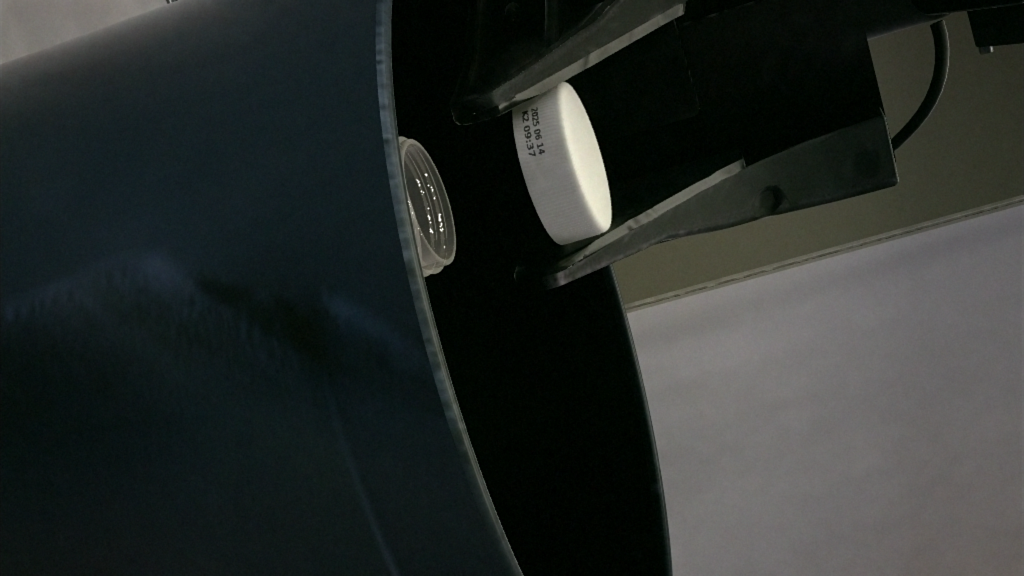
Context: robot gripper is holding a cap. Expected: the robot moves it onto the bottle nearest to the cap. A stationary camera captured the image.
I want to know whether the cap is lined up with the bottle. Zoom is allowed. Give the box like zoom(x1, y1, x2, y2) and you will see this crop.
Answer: zoom(300, 10, 650, 360)
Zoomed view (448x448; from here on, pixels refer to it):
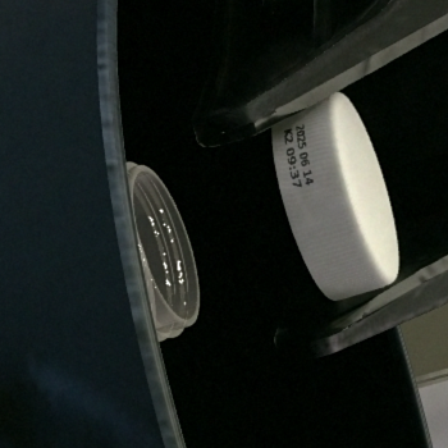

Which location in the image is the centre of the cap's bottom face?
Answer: x=308, y=204

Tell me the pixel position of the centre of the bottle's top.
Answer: x=166, y=245

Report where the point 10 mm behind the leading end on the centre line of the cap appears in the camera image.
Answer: x=356, y=190

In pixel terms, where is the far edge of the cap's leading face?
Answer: x=328, y=198

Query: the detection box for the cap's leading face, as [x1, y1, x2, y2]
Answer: [271, 107, 342, 301]

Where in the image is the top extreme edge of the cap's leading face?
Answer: x=279, y=107

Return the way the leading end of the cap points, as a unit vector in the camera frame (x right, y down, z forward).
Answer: [-0.93, 0.25, 0.28]

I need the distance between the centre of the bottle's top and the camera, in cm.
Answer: 30.7 cm

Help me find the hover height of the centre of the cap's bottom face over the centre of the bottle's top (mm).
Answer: 32.1 mm

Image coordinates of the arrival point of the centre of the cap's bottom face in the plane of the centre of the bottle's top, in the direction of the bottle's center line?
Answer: x=161, y=250

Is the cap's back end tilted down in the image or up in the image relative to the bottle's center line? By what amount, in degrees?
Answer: Down, 1 degree

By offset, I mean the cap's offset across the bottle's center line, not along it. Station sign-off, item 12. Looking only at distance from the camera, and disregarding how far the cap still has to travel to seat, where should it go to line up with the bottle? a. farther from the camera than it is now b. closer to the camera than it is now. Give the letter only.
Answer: a

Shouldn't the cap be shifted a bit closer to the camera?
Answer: No

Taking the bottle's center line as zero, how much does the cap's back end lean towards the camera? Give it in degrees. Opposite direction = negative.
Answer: 2

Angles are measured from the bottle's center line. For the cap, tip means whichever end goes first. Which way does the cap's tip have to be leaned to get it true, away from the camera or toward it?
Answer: Toward
